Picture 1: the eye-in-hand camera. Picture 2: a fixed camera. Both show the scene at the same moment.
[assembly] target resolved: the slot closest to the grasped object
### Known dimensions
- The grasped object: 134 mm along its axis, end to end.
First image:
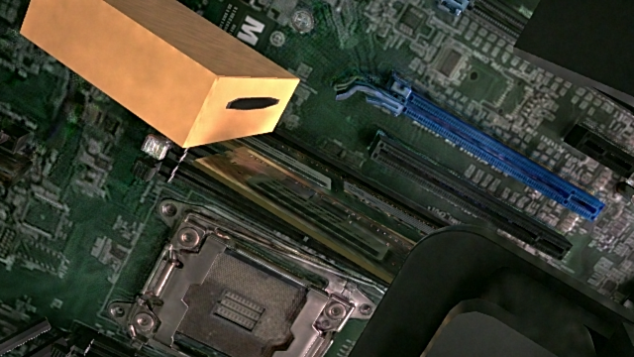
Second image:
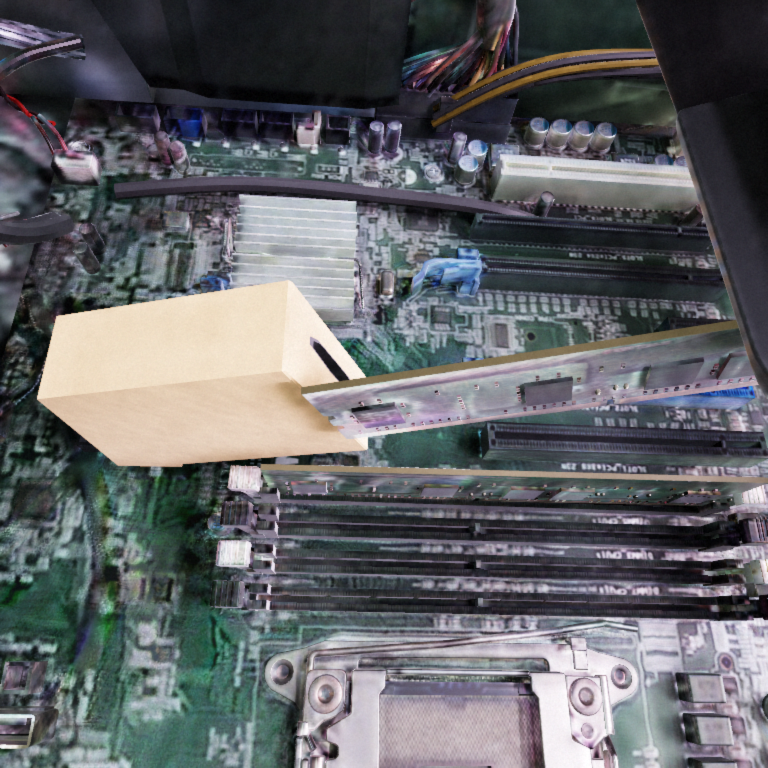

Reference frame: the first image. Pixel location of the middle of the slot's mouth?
[255, 103]
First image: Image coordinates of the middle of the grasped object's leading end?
[220, 154]
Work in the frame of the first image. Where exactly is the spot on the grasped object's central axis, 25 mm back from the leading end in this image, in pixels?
[293, 197]
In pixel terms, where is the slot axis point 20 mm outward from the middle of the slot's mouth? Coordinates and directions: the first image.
[310, 139]
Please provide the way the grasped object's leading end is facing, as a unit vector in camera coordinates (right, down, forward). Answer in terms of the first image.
[-0.85, -0.49, 0.18]
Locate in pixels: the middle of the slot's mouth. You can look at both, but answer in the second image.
[337, 371]
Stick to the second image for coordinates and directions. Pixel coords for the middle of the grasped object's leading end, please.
[326, 416]
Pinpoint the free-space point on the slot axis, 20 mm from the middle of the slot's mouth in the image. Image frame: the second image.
[416, 362]
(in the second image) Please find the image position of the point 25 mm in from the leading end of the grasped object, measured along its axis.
[438, 400]
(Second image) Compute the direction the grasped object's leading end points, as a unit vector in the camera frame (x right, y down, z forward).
[-0.97, 0.15, 0.20]
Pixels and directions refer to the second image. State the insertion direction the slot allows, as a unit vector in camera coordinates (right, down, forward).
[-0.96, 0.10, 0.25]
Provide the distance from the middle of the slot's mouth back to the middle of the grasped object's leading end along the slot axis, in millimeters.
2
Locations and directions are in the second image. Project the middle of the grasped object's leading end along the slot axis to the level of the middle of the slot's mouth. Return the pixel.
[318, 416]
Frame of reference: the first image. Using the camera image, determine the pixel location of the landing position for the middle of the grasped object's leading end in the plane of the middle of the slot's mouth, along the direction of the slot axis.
[215, 150]
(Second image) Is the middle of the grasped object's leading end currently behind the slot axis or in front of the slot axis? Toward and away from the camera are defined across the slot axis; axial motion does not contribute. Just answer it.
in front
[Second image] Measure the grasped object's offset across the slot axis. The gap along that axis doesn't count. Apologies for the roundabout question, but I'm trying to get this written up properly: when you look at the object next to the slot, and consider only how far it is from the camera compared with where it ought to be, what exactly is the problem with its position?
It's too close to the camera
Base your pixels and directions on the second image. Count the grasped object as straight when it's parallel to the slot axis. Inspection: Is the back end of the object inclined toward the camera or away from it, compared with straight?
The back end is inclined 3.0° away from the camera.
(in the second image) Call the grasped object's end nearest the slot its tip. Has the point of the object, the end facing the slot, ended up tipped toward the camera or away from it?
Toward the camera
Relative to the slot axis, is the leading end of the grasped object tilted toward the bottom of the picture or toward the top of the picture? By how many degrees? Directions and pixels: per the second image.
2.6° down
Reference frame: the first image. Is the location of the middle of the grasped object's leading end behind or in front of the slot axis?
in front
